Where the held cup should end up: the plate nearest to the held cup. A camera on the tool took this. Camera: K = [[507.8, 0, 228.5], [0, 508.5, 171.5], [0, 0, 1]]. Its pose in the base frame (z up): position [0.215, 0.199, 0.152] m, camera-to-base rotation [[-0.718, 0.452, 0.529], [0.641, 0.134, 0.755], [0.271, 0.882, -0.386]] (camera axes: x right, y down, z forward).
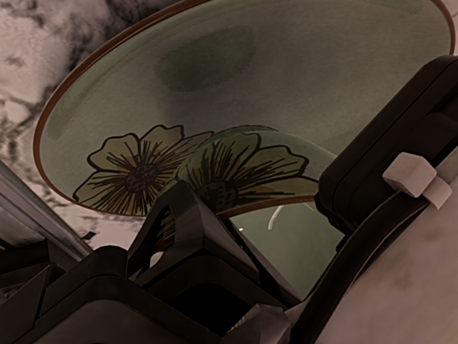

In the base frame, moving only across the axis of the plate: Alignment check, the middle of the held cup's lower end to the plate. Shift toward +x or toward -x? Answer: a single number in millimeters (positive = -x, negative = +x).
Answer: 12.8

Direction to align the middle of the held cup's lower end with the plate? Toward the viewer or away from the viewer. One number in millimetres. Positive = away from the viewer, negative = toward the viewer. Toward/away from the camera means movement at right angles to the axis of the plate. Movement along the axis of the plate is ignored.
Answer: -9.5

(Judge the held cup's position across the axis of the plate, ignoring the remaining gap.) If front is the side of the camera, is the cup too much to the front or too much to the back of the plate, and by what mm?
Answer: Too much to the back, 9.5 mm.

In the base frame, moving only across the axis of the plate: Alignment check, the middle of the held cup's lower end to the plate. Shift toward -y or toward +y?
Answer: -y

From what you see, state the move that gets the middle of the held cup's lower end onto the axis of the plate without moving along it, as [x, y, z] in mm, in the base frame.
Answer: [-12.8, -3.2, 0.0]

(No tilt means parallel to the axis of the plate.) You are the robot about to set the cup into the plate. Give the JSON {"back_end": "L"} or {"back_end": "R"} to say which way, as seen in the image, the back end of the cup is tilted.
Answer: {"back_end": "L"}

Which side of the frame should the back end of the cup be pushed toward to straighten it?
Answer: Right

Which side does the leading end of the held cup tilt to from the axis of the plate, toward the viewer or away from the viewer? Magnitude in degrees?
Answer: away, 12°

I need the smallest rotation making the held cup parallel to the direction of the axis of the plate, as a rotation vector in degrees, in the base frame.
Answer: [-12, 4, 0]

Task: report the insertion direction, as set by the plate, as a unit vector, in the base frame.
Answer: [0.00, 0.00, -1.00]
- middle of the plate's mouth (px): (251,133)
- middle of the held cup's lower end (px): (239,157)
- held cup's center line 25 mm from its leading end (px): (249,198)
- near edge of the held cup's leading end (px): (229,126)
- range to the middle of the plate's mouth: 24.9 cm
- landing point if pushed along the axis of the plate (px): (236,147)
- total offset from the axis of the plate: 13.2 mm
